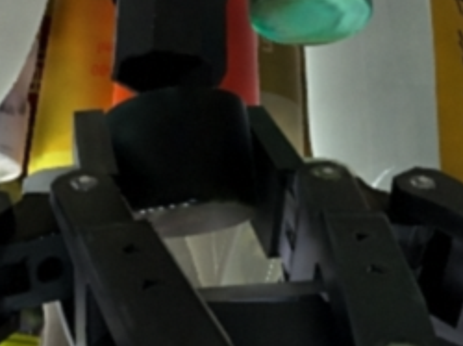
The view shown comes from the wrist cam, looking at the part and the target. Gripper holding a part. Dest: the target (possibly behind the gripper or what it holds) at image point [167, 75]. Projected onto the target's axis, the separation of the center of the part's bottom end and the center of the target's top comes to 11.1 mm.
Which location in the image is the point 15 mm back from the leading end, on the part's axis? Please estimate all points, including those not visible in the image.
[180, 177]
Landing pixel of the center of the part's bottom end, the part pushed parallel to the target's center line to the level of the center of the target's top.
[175, 73]
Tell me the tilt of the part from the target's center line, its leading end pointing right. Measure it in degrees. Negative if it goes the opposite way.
-9
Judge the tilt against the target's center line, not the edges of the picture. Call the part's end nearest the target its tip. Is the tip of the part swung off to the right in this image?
No.
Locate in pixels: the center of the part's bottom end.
[173, 115]
